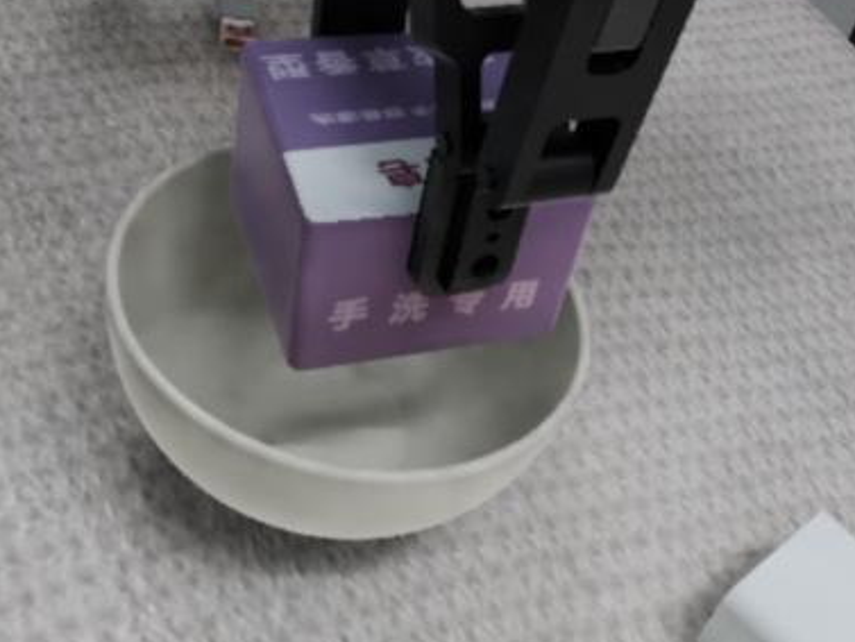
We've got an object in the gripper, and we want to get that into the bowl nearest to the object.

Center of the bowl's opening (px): (357, 286)
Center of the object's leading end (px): (389, 268)
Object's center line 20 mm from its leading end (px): (406, 210)
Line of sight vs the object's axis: 47°
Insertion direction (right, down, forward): [-0.25, 0.70, 0.67]
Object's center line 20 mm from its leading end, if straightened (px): (406, 208)
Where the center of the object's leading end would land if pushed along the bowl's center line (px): (387, 273)
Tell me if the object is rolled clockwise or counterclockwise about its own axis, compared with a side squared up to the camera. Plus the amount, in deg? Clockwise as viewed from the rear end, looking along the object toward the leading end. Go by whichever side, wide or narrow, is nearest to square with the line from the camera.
32° counterclockwise
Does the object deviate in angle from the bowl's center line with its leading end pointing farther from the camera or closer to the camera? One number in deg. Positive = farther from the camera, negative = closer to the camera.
2
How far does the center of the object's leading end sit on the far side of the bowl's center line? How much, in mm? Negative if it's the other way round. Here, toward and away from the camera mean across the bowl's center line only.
7.9
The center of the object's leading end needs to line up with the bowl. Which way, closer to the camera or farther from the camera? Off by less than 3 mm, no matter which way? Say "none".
Closer
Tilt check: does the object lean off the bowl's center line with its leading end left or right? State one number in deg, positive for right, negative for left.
0
